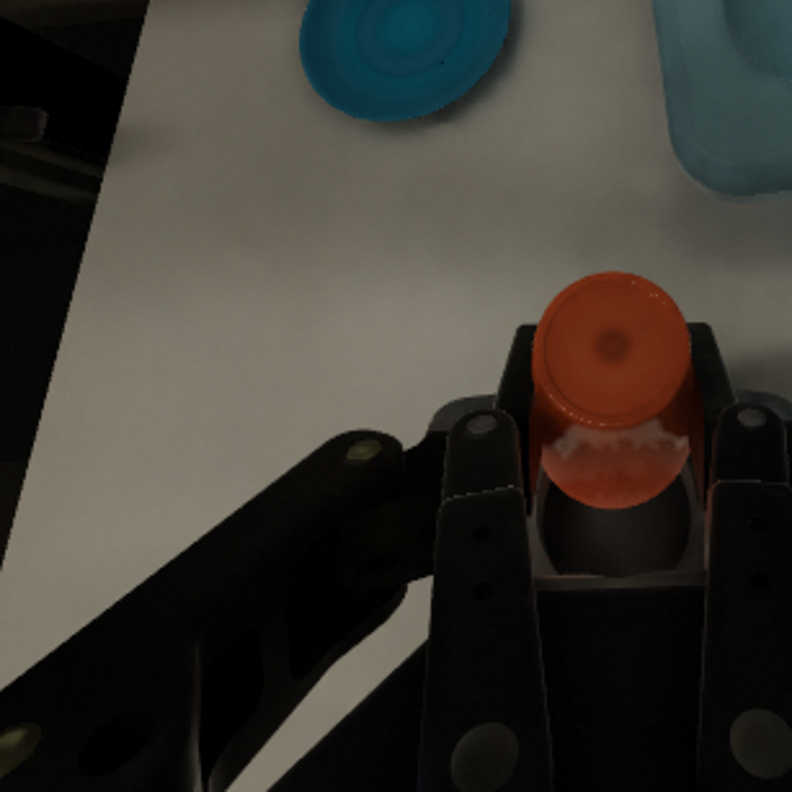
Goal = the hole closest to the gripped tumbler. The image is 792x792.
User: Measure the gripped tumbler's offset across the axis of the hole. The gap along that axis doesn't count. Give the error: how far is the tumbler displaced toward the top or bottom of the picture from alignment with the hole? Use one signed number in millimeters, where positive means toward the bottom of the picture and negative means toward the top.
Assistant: -15.4 mm
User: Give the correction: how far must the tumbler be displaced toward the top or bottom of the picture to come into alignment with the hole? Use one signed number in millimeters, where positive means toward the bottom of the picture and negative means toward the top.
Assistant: +15.4 mm
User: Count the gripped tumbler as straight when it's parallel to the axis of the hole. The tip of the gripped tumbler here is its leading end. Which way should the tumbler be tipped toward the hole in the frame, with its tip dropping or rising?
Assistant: dropping
